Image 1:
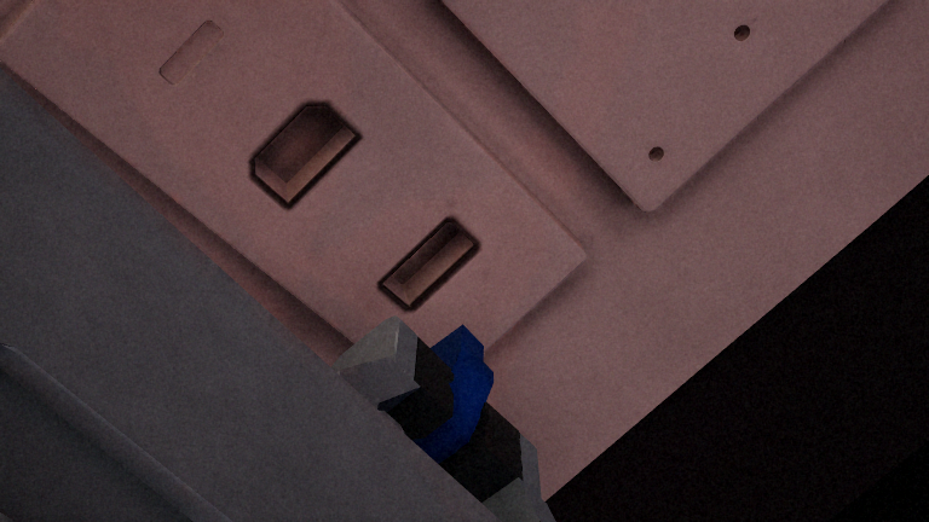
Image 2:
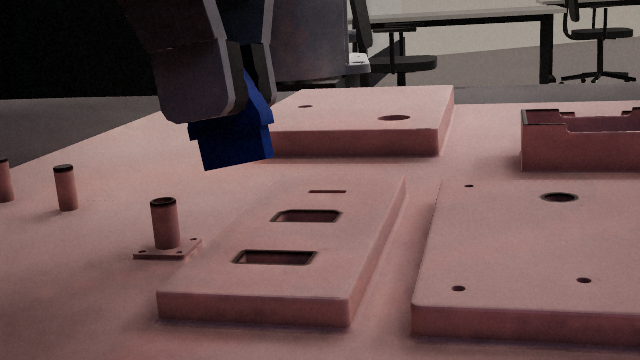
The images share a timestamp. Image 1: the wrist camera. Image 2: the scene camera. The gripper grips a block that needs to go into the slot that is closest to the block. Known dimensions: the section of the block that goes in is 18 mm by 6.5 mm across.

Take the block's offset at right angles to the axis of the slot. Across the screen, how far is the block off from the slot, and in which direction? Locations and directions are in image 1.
4.2 mm to the left

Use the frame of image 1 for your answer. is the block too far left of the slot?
yes

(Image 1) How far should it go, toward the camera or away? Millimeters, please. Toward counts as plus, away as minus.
+6.0 mm

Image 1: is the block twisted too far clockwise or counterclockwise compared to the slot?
clockwise

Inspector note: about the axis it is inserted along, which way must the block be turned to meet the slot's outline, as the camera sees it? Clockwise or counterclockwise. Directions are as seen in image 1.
counterclockwise

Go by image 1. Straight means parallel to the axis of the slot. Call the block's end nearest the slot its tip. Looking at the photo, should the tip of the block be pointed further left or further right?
It should be pointed further left.
